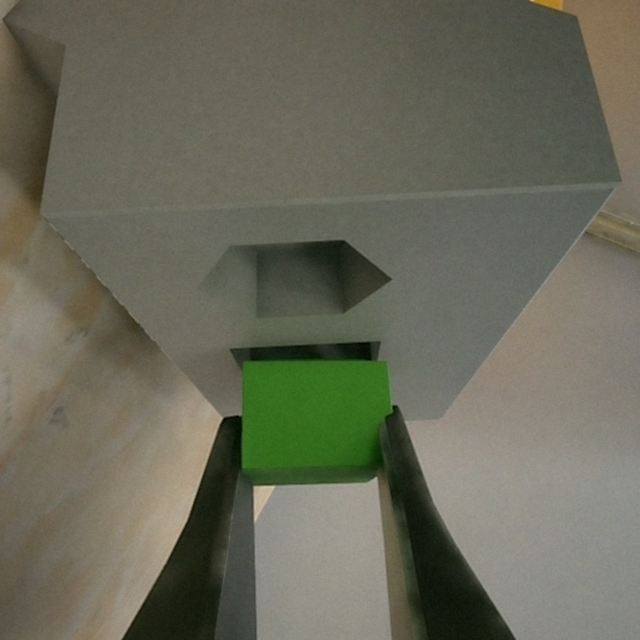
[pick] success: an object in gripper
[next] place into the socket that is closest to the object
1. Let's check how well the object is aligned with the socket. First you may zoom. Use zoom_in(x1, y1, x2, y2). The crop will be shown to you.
zoom_in(160, 240, 430, 510)
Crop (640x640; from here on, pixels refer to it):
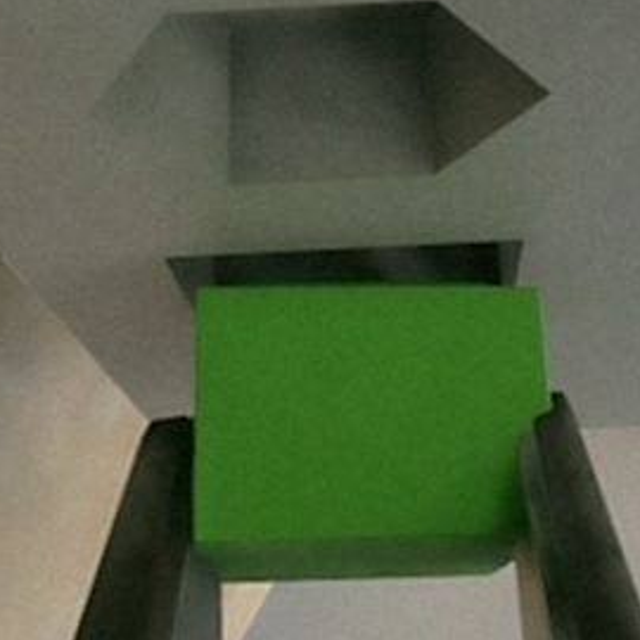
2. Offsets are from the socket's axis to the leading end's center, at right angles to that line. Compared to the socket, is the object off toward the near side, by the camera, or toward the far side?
Toward the near side, 1.6 mm.
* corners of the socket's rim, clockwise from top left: (162, 256), (524, 239), (505, 336), (214, 350)
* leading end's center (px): (352, 320)
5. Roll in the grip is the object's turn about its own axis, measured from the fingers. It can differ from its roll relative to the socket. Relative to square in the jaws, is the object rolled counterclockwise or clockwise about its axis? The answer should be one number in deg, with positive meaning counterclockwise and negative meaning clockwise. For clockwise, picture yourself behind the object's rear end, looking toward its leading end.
-9
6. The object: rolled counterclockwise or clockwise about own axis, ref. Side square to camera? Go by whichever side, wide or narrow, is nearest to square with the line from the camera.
clockwise
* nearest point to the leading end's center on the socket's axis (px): (353, 325)
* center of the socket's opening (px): (352, 300)
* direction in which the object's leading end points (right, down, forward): [-0.04, -0.93, 0.38]
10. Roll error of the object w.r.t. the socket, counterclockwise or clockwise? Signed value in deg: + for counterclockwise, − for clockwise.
-9
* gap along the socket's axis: 2.6 mm
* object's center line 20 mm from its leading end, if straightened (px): (359, 520)
